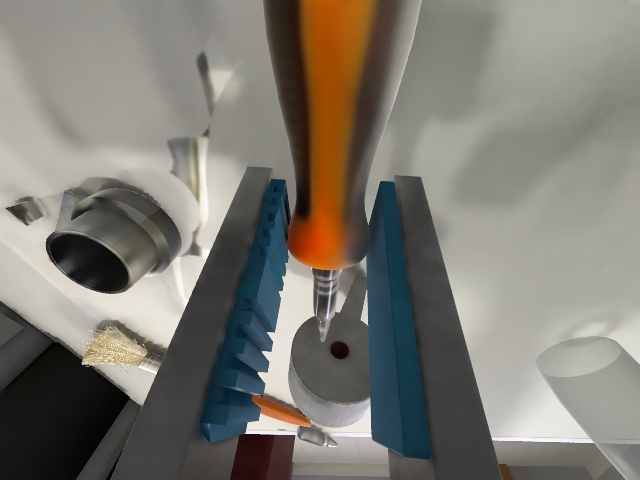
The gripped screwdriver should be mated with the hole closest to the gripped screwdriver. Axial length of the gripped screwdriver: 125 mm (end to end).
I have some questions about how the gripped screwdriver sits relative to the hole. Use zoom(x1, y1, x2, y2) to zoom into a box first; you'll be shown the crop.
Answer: zoom(270, 290, 370, 390)
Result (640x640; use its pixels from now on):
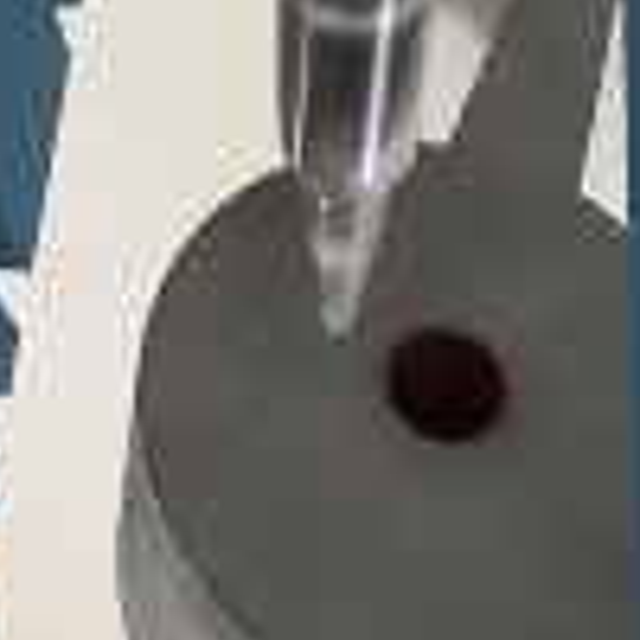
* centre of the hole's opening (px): (446, 384)
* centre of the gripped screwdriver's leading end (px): (338, 321)
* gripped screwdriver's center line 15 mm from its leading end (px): (347, 157)
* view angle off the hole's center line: 34°
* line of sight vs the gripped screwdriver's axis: 33°
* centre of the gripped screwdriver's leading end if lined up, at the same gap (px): (462, 331)
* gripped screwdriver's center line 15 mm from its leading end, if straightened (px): (377, 157)
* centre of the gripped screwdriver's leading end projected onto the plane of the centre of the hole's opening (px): (325, 374)

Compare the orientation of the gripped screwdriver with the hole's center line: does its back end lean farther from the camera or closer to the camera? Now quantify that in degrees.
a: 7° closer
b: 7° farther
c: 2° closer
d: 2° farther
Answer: c

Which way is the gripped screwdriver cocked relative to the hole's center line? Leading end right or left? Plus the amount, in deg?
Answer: 6° right
